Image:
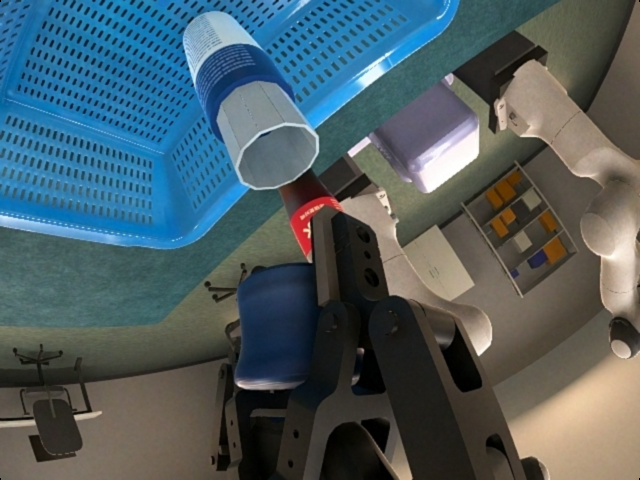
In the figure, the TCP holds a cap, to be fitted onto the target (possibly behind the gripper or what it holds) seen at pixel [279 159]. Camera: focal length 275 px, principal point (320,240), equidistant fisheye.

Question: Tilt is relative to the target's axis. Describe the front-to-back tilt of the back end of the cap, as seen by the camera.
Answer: Leaning toward the camera

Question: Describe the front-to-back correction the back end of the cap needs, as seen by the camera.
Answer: Leaning away from the camera

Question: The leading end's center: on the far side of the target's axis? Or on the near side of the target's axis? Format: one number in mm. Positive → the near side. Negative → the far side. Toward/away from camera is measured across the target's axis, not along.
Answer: -16.2

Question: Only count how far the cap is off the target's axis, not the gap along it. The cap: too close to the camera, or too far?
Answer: Too far

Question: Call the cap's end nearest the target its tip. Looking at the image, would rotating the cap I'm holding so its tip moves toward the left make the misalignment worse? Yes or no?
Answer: No

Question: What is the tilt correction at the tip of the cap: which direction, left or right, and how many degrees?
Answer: Left, 17°
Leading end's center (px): (293,287)
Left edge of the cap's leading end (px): (246,295)
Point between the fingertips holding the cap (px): (298,257)
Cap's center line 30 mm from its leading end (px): (301,361)
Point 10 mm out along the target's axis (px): (288,175)
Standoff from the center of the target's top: 48.1 mm
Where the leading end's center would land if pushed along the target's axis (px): (252,196)
